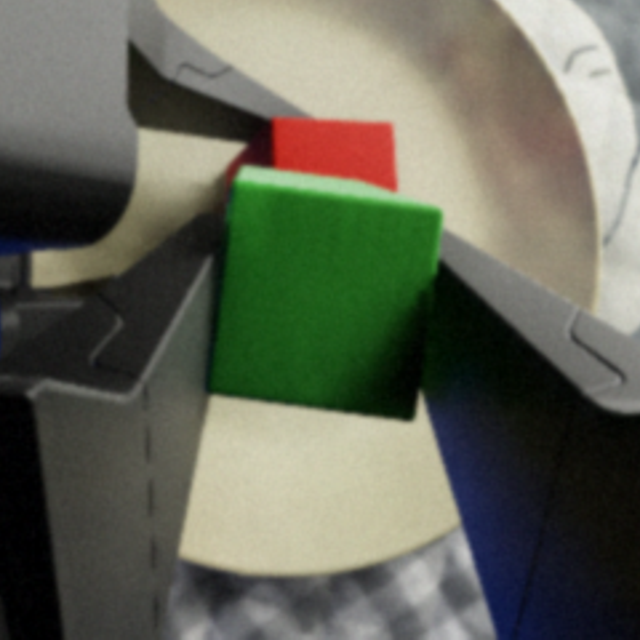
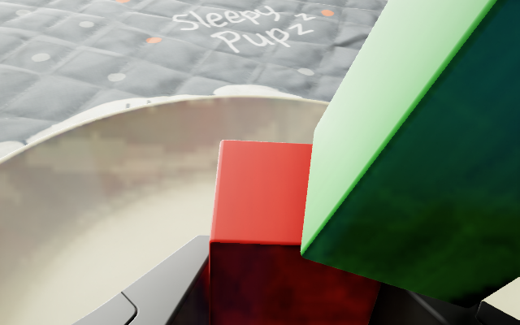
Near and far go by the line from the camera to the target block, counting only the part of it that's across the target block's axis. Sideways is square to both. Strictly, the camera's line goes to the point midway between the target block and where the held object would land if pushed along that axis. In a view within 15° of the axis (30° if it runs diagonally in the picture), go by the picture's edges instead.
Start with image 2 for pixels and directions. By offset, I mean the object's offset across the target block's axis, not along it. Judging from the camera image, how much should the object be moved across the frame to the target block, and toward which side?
16.4 mm toward the left
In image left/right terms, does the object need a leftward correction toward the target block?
Yes
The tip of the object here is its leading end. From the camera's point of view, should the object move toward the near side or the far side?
Toward the far side.
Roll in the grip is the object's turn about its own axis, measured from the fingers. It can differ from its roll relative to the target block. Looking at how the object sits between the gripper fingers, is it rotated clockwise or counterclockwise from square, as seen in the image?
Clockwise
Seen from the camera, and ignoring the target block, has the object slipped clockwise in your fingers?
Yes
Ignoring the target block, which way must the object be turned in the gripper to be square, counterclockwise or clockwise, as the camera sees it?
It must be turned counterclockwise in the gripper.
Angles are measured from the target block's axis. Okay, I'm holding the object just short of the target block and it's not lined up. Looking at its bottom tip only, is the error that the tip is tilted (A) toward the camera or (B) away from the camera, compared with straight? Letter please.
B
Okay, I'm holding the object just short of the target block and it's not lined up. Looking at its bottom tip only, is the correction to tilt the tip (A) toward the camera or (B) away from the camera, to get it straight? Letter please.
A
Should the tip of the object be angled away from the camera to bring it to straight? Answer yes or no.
no
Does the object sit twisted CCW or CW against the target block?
It sits twisted 7° CW.
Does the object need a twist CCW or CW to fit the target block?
It needs a 7° twist CCW.
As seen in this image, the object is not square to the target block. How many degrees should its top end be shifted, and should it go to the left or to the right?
16 degrees, to the left
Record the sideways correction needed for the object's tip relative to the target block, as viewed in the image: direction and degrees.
Right, 16°
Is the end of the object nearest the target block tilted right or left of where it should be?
left
